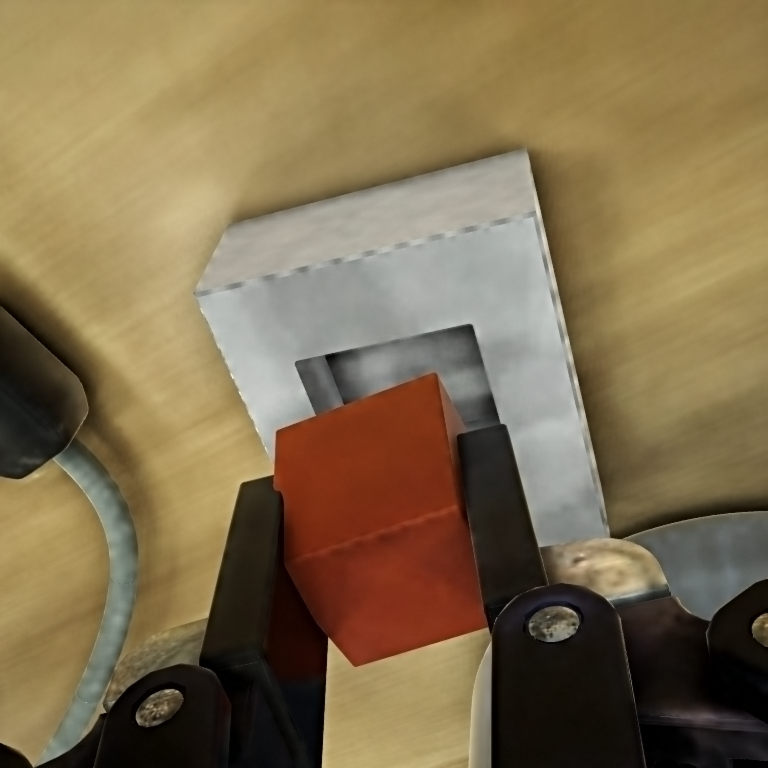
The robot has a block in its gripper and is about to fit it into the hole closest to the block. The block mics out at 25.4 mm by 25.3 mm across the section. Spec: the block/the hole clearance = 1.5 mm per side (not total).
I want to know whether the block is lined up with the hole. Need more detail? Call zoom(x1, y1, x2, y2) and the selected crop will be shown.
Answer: zoom(190, 200, 660, 670)
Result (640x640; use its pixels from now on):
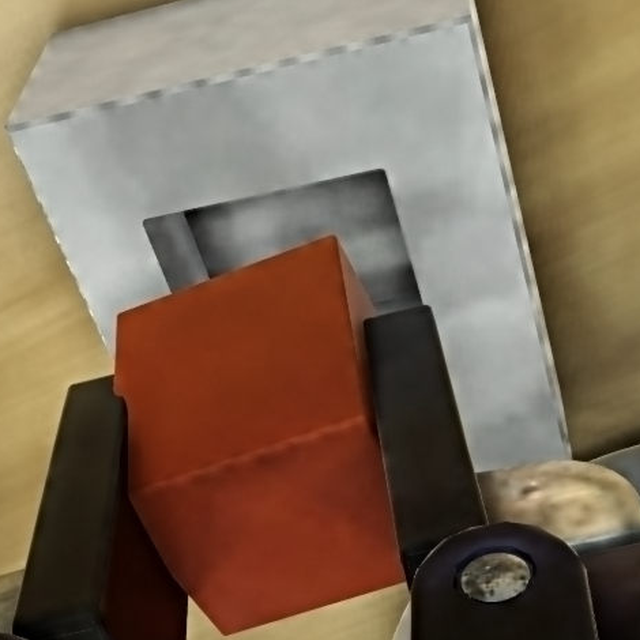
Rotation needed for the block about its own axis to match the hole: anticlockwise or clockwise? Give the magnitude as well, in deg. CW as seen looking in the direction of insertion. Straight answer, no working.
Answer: 7° clockwise
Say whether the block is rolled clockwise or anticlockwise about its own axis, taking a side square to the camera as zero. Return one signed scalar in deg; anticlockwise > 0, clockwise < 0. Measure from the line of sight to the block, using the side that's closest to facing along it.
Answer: +20
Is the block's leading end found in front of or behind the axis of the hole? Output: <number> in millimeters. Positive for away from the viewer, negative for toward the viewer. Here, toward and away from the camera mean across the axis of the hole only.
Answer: +0.3
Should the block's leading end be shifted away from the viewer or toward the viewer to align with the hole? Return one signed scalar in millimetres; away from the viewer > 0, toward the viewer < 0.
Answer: -0.3
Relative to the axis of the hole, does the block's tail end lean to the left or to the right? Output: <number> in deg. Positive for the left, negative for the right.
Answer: -8
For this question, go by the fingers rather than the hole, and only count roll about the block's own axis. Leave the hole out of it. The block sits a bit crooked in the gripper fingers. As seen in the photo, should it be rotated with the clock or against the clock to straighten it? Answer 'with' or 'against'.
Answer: with
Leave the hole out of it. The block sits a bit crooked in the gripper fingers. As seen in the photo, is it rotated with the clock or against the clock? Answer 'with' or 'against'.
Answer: against
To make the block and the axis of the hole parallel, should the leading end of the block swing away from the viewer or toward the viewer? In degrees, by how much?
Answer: 6° away
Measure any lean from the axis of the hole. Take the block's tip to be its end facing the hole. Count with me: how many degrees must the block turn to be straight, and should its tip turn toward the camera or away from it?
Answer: 6 degrees, away from the camera.
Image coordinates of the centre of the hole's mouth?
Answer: (294, 294)
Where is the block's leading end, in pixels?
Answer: (270, 349)
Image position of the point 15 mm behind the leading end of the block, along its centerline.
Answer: (280, 453)
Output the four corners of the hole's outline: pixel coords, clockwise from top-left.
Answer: (140, 220), (384, 167), (440, 365), (217, 404)
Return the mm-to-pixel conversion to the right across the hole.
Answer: 8.5
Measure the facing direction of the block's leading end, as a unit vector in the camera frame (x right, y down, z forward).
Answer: [-0.06, -0.65, 0.76]
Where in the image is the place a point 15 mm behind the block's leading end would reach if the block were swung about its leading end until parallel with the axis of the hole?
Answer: (259, 442)
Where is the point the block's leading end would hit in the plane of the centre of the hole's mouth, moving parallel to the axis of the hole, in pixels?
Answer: (276, 295)
